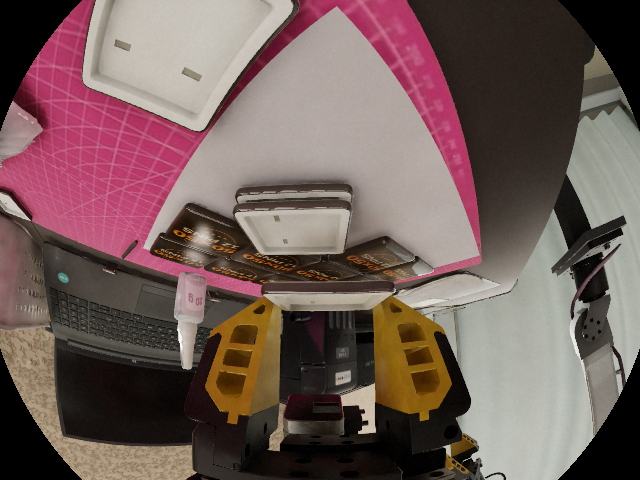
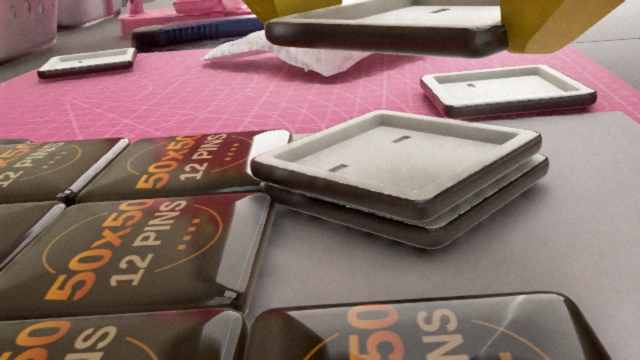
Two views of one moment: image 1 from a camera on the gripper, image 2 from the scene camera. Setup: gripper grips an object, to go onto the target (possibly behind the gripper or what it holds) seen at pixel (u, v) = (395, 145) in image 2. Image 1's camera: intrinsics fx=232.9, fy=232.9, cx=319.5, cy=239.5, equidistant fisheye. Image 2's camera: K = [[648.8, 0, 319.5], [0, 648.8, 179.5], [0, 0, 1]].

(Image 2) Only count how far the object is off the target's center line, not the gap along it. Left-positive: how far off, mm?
-10 mm
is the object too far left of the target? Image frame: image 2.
no
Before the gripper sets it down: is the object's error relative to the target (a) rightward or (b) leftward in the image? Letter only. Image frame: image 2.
a
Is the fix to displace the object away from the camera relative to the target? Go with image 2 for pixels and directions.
Yes
